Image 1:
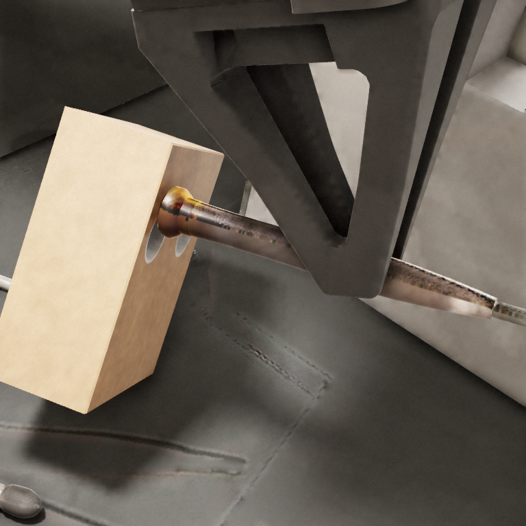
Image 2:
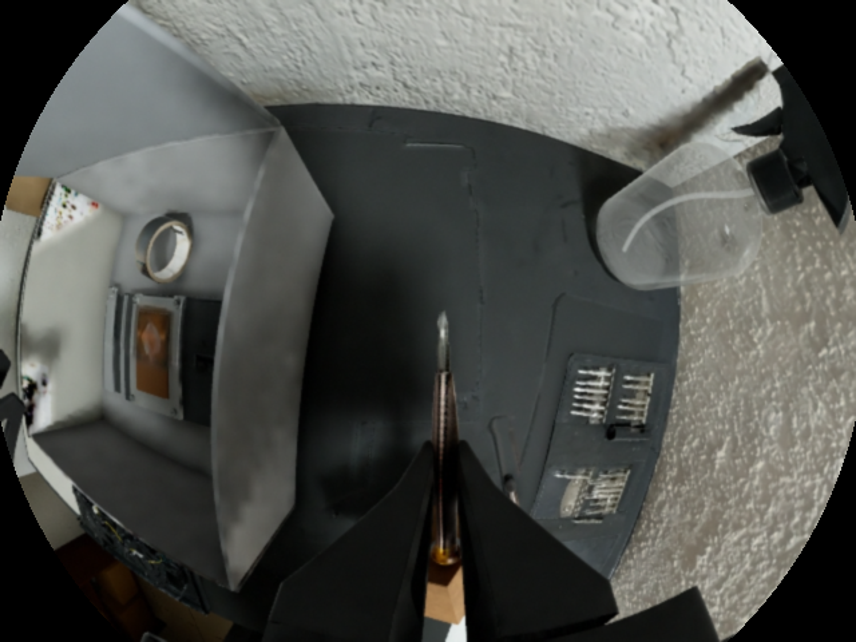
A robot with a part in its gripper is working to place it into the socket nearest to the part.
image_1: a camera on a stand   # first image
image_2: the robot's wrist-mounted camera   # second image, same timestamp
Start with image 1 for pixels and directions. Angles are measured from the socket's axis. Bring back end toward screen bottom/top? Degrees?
Toward screen bottom, 2°

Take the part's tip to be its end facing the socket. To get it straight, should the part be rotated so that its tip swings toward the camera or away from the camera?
Toward the camera

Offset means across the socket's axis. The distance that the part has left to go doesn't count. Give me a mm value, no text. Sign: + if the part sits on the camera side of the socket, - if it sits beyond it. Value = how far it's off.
5.0

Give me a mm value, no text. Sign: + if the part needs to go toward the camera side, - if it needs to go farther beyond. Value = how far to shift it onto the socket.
-5.0

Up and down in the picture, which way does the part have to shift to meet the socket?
Down

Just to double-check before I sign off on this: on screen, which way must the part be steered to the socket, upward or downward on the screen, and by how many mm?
Downward, 7.1 mm
